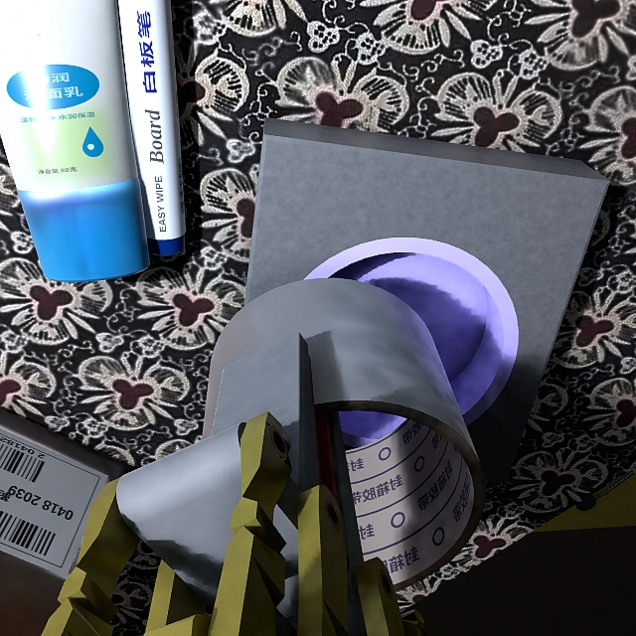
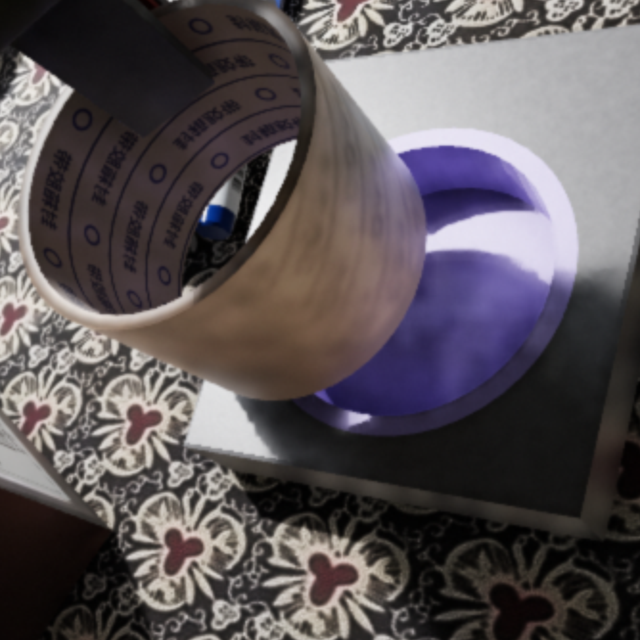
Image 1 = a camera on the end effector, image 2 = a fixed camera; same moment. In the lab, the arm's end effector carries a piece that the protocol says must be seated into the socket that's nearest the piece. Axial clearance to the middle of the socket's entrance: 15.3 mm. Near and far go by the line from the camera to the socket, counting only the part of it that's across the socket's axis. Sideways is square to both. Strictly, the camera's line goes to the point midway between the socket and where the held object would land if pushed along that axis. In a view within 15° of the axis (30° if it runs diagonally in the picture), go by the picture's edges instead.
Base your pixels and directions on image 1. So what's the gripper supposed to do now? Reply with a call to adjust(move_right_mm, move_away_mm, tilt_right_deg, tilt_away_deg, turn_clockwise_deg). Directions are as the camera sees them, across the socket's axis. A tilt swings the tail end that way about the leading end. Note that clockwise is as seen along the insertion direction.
adjust(26.4, 6.0, 1, -5, 0)
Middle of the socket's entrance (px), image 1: (395, 353)
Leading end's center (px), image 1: (325, 376)
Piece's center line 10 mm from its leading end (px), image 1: (327, 394)
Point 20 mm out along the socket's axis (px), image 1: (404, 382)
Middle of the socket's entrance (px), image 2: (403, 276)
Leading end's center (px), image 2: (290, 260)
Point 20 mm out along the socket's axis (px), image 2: (373, 242)
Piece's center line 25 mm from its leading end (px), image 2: (241, 224)
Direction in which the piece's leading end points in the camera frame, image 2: [0.51, 0.21, 0.83]
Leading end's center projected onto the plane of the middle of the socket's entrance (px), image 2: (316, 284)
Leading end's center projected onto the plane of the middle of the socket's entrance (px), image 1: (322, 353)
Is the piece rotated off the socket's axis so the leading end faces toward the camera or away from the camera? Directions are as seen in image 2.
Away
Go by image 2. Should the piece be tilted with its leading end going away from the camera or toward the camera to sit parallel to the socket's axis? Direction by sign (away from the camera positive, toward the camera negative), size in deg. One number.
-4.1
